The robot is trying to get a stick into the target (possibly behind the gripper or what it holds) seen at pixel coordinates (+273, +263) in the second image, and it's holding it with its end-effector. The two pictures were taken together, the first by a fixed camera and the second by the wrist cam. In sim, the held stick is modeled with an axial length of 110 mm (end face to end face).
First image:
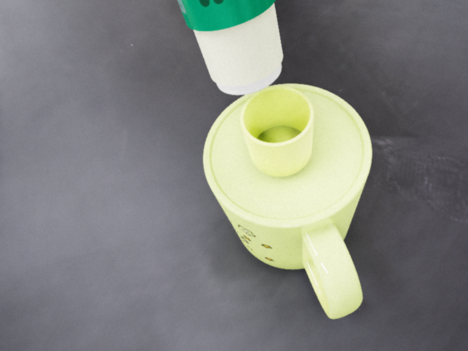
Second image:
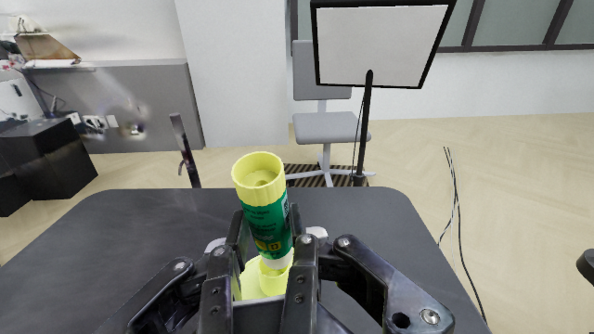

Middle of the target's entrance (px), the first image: [276, 114]
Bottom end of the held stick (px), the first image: [248, 75]
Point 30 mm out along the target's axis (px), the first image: [269, 59]
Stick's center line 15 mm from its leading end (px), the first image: [238, 37]
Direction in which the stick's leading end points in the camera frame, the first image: [0.27, 0.64, 0.72]
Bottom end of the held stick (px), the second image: [277, 255]
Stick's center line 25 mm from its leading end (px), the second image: [274, 241]
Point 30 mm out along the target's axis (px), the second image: [271, 241]
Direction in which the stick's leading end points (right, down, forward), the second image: [0.05, 0.71, 0.71]
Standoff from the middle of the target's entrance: 20.1 mm
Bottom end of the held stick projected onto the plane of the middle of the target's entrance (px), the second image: [279, 270]
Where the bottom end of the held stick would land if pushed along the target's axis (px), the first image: [255, 109]

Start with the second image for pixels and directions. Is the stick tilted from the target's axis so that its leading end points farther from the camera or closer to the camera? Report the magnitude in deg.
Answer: 14 degrees farther

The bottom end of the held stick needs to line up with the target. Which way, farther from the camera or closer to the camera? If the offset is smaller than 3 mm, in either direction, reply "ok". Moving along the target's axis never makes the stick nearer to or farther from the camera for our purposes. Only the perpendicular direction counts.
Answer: Farther

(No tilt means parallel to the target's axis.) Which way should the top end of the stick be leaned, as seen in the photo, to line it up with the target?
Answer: Right

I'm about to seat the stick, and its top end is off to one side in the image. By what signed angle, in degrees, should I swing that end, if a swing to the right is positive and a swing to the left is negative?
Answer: 4°

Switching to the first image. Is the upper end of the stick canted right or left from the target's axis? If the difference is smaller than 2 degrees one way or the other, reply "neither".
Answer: Left

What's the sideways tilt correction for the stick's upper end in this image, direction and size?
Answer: Right, 4°
